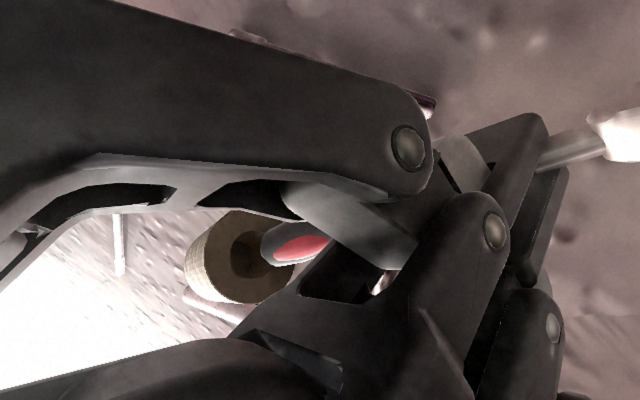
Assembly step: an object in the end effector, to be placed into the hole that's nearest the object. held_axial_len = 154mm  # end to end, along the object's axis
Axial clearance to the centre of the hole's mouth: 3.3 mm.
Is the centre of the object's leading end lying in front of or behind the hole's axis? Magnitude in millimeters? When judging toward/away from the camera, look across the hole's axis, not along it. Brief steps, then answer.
Leading end at (268, 250), hole at (253, 254)
Gap along the axis ≈ 3.3 mm
Pushed straight in, it lands at (266, 250)
Its miss has a component of 12.7 px away from the viewer
Scale that way ≈ 2.05 px/mm
Offset = 12.7 / 2.05 = 6.2 mm
So: 6.2 mm behind

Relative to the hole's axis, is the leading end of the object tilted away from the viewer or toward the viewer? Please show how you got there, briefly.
If it were straight, the object would be seen about 22° from end-on
It's seen about 35° from end-on
Its back end leans 35 - 22 = 13° away from the viewer, so its leading end points toward the viewer
So: Toward

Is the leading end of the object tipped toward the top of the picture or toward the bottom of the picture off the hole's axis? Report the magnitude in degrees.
1 deg down
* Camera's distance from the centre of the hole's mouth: 14.9 cm
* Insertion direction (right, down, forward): [-0.51, 0.25, 0.83]
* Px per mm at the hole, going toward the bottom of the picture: 2.2
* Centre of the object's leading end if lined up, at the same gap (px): (256, 253)
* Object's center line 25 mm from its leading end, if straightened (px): (291, 243)
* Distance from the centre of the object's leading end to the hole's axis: 6.2 mm
